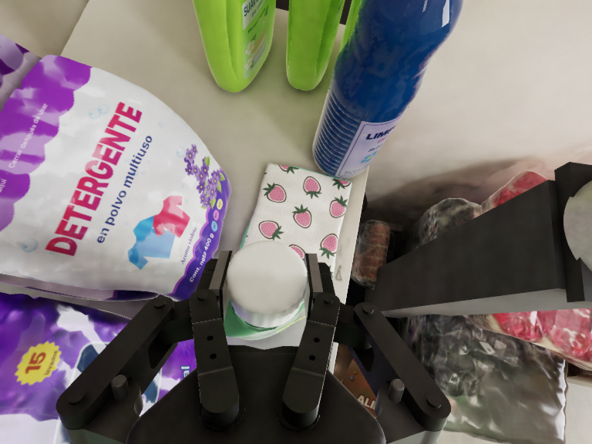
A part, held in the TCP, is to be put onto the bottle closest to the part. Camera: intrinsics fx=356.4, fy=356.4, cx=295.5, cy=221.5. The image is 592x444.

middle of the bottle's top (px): [261, 299]
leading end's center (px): [267, 292]
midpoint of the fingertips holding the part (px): [268, 269]
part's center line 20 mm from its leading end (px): [267, 283]
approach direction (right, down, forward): [-0.08, 0.28, 0.96]
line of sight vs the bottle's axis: 4.1 degrees
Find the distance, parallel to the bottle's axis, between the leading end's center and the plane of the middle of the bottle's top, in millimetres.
Hard to tell from nearly end-on: about 0 to 22 mm. A look from the side would settle it.
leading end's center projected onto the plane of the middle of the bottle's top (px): [267, 293]
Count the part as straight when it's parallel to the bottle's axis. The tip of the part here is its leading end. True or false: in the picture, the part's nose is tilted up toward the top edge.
False
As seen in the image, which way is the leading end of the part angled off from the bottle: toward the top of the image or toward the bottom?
bottom
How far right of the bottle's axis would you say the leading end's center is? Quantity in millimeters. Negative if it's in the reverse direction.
+3.1
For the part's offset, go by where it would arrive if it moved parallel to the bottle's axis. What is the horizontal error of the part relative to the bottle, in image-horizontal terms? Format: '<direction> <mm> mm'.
right 3.1 mm
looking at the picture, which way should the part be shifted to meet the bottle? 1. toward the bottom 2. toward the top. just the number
1
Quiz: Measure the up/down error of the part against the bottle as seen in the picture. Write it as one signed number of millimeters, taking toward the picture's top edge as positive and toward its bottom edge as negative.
+3.8 mm
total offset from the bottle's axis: 4.9 mm
